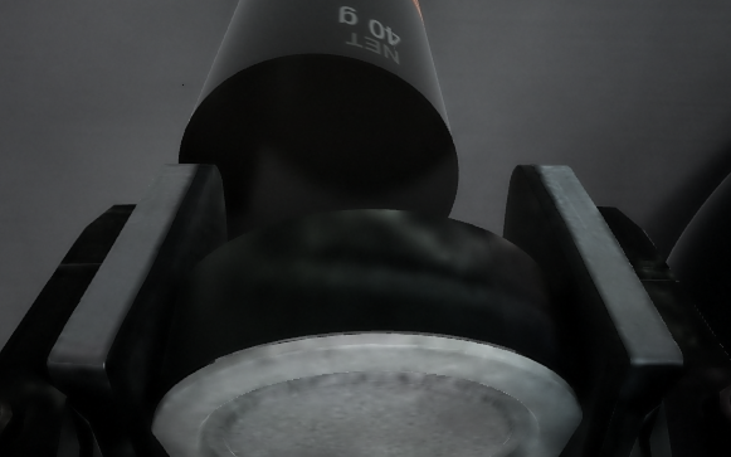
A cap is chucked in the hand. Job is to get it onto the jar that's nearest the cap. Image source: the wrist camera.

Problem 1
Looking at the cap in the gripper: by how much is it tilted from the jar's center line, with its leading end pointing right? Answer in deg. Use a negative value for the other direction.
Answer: -1
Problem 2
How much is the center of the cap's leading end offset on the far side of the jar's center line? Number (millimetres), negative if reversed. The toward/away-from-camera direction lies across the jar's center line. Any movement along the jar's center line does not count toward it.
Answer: -0.6
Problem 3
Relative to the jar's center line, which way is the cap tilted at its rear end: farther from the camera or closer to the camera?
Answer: farther
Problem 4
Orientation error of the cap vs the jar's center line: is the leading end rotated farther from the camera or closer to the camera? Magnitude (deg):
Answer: closer, 13 deg
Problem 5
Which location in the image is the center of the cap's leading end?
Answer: [366, 329]
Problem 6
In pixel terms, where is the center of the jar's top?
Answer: [320, 184]
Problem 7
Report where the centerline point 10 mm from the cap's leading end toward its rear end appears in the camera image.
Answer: [368, 418]
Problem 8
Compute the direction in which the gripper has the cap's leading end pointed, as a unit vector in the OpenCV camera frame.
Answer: [-0.03, -0.76, 0.65]
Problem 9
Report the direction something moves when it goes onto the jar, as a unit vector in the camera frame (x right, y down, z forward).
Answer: [-0.04, -0.59, 0.80]
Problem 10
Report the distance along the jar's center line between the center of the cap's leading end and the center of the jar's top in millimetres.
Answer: 28.4 mm
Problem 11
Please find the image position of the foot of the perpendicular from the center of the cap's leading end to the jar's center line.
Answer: [310, 332]
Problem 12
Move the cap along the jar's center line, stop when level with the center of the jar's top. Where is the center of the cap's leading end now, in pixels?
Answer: [362, 182]
